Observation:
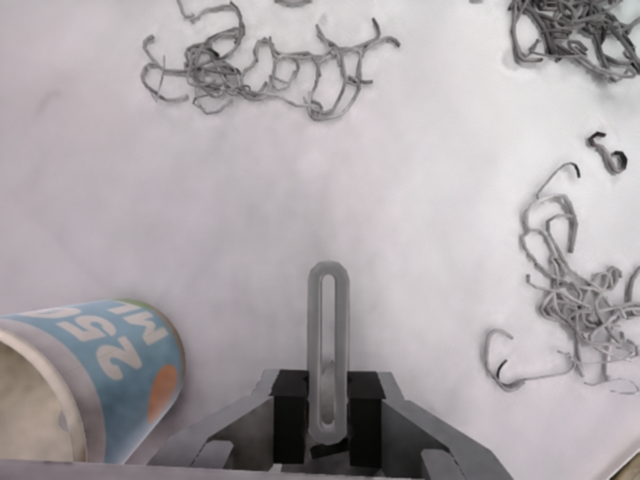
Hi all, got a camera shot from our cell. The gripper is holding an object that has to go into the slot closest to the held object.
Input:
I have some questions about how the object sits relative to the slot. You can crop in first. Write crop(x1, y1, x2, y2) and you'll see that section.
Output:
crop(160, 240, 400, 480)
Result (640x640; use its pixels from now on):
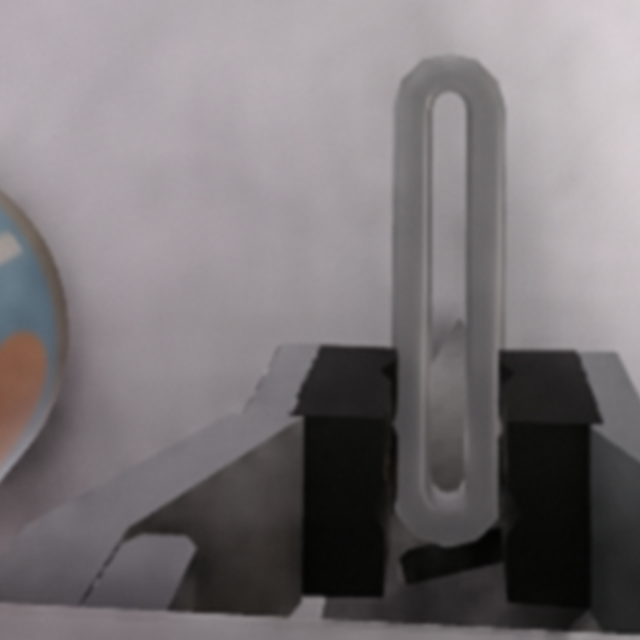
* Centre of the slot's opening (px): [457, 554]
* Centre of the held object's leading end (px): [447, 540]
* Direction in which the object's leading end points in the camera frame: [-0.01, 1.00, -0.05]
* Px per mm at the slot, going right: 8.2
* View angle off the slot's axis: 52°
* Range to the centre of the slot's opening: 10.7 cm
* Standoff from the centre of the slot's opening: 3.2 mm
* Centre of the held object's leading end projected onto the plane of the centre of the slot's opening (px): [454, 565]

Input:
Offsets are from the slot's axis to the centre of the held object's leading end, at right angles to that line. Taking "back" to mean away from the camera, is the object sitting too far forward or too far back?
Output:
too far forward

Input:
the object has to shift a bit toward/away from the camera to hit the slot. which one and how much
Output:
away, 1.4 mm

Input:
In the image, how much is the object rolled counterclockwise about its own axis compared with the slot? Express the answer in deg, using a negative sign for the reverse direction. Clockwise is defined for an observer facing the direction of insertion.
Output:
1

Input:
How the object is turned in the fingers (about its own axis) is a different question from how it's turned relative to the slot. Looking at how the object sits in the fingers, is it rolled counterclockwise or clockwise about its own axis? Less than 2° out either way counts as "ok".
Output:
ok

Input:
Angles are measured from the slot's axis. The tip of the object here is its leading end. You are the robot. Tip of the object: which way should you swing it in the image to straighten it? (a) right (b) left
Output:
a

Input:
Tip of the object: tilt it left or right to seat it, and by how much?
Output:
Right by 16°
